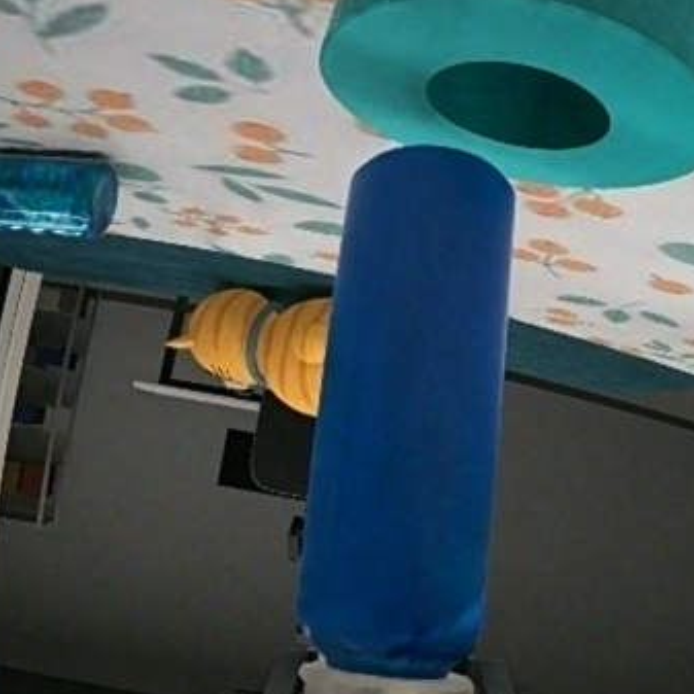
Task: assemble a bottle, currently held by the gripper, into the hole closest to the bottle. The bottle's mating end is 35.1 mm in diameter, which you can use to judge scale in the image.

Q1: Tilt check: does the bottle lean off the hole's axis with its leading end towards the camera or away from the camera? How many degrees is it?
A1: 10 degrees away

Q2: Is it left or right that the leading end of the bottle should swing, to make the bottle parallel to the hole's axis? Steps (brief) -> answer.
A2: Leading end at (433, 184)
50 mm back along its center line: (409, 406)
If it were straight, that would be at (383, 409)
The difference has a component of 26.7 px right
At about 5.01 px/mm, that's 26.7 / 5.01 = 5.3 mm
Its back end leans asin(5.3 / 50) = 6° that way, so its leading end points left
Answer: right

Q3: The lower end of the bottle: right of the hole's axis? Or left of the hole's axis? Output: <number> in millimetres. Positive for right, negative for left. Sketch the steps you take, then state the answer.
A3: Leading end at (433, 184), hole at (517, 108)
Gap along the axis ≈ 22.3 mm
Pushed straight in, it lands at (454, 96)
Its miss has a component of 64.2 px left
Scale that way ≈ 4.61 px/mm
Offset = 64.2 / 4.61 = 13.9 mm
Answer: -13.9
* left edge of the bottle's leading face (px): (355, 176)
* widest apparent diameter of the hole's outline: 188 px
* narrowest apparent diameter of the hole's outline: 81 px
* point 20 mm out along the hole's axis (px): (500, 188)
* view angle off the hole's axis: 63 degrees
